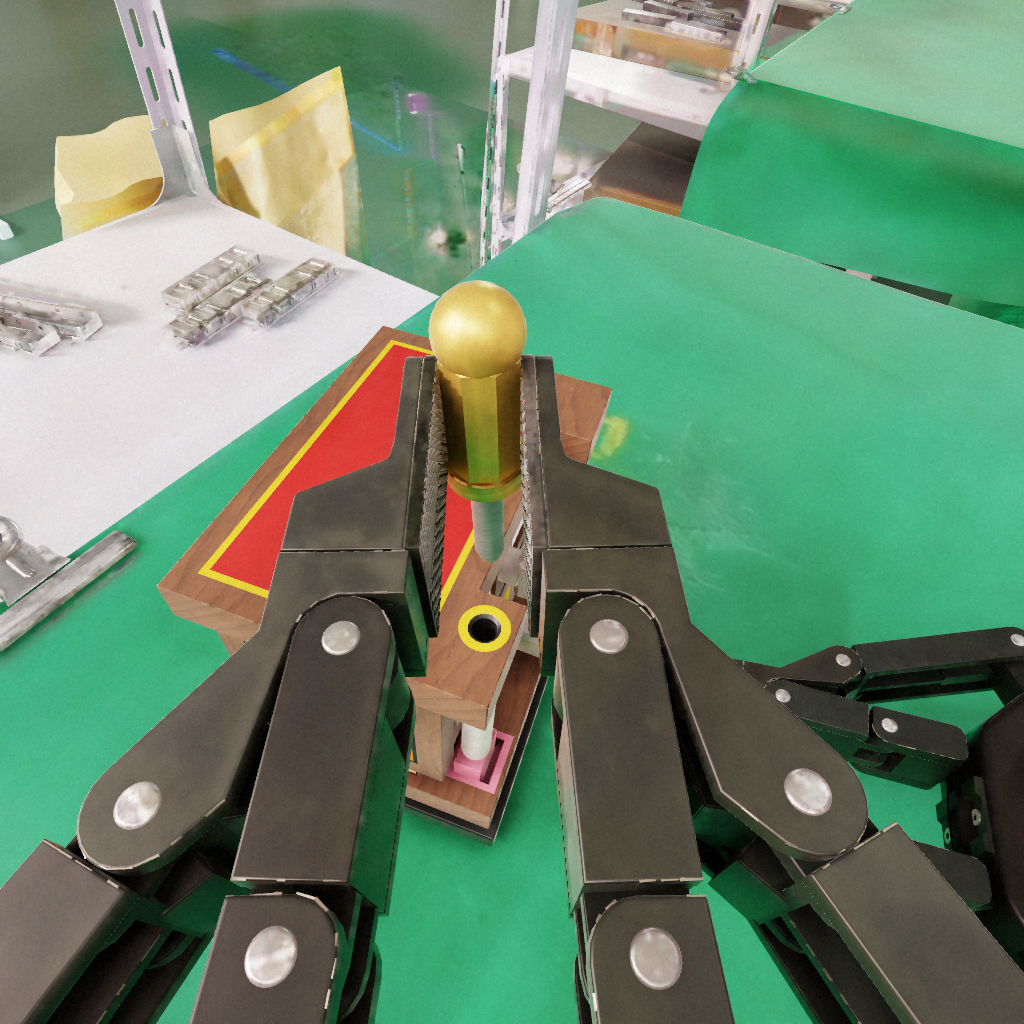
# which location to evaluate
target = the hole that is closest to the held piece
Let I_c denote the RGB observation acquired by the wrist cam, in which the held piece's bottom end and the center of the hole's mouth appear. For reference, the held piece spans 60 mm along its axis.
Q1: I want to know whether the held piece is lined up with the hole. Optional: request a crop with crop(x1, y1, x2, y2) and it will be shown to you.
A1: crop(320, 430, 610, 720)
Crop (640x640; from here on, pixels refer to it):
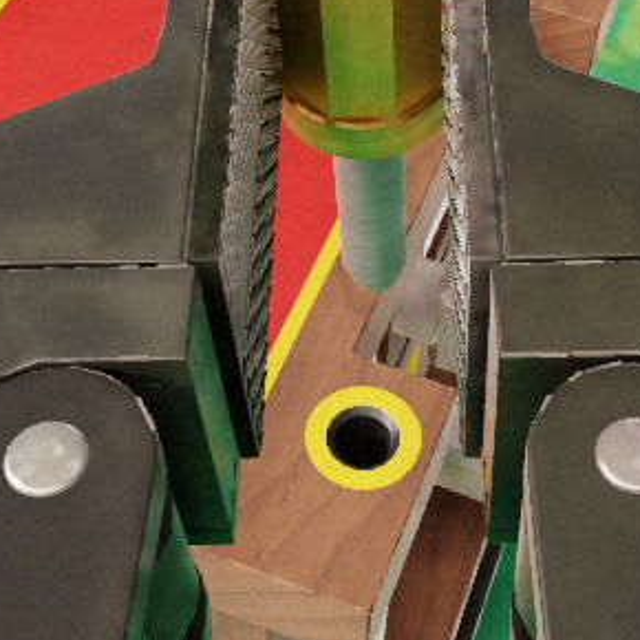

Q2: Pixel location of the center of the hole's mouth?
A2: (363, 436)

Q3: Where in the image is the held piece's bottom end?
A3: (375, 275)

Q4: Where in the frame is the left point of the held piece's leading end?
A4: (349, 274)

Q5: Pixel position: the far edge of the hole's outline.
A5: (365, 408)

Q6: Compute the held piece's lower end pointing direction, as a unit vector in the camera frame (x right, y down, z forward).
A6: [0.01, 0.65, 0.76]

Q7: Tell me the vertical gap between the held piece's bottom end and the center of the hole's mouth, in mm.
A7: 33

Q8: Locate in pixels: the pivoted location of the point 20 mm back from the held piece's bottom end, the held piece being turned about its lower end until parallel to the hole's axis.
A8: (387, 131)

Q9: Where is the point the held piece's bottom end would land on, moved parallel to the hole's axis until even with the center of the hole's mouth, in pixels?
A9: (361, 449)

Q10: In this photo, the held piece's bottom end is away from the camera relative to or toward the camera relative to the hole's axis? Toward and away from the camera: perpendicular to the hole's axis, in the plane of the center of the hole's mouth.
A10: toward

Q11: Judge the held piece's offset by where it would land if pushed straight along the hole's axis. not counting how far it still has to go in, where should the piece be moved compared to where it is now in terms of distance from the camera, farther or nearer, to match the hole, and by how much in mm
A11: farther, 2 mm
